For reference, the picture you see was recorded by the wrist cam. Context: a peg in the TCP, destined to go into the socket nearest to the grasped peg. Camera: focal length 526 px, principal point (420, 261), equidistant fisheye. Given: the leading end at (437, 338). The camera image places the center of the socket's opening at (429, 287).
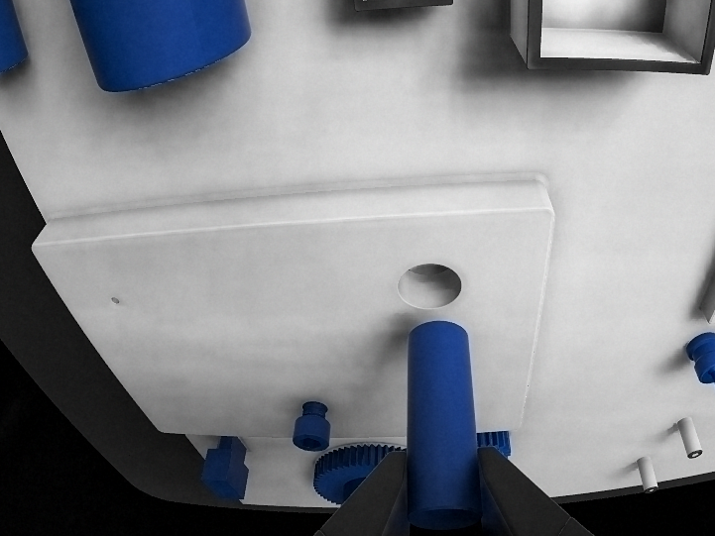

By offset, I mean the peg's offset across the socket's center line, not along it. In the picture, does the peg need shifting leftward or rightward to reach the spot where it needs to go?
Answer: It needs shifting leftward.
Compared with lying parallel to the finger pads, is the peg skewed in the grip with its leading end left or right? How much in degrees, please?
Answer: right, 1 degree
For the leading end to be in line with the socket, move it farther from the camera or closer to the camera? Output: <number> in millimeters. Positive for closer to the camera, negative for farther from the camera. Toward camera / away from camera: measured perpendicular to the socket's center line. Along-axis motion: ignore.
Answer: 9
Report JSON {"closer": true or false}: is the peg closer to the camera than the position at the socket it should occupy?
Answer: {"closer": false}
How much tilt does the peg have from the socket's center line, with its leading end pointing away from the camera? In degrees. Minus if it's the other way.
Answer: -2
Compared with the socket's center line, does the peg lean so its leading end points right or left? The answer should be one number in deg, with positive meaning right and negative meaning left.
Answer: 0
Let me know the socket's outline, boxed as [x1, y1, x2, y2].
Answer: [398, 264, 460, 309]
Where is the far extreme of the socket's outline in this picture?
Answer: (430, 309)
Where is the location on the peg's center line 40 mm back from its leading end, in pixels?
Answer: (443, 479)
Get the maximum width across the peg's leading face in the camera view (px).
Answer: 61 px
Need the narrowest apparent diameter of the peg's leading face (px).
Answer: 37 px
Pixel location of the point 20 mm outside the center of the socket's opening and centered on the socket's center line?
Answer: (432, 346)
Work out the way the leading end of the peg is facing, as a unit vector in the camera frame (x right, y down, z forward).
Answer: [-0.01, -0.69, 0.72]
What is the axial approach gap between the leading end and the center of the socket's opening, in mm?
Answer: 11 mm
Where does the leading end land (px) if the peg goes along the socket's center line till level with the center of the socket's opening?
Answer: (436, 309)
